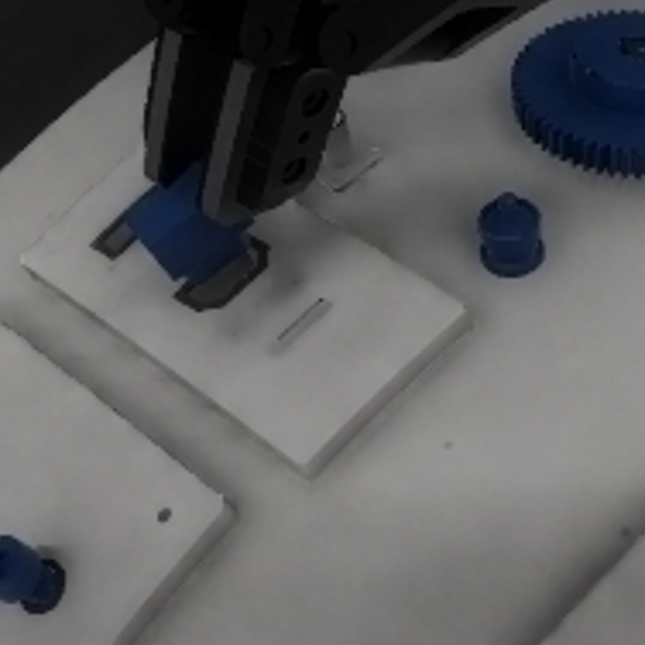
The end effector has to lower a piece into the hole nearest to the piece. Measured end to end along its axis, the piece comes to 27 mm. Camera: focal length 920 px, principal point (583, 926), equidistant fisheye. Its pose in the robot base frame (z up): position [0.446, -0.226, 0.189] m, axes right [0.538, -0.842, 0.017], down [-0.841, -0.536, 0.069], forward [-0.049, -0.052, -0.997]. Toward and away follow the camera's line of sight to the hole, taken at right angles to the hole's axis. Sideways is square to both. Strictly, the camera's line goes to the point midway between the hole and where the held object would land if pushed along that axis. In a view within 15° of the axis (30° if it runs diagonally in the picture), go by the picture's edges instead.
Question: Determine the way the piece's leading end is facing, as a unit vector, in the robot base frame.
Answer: [0.10, 0.09, -0.99]
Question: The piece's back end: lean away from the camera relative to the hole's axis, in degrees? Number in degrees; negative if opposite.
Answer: -7
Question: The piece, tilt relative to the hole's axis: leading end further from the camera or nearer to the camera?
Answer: further
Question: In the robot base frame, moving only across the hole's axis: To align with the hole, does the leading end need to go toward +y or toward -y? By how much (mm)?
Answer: -y, 0.3 mm
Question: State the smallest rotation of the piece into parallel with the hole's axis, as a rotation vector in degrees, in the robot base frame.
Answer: [-5, 6, 0]
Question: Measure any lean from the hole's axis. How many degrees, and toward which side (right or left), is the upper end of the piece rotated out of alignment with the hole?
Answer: 3° to the left
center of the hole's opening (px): (225, 274)
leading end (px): (216, 257)
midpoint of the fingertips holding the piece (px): (223, 162)
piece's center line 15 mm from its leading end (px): (194, 226)
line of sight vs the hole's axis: 42 degrees
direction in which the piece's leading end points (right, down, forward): [-0.04, -0.20, 0.98]
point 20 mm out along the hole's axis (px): (197, 225)
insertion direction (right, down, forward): [-0.02, -0.07, 1.00]
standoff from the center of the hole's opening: 6.6 mm
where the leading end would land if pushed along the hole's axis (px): (225, 272)
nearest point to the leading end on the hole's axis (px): (216, 258)
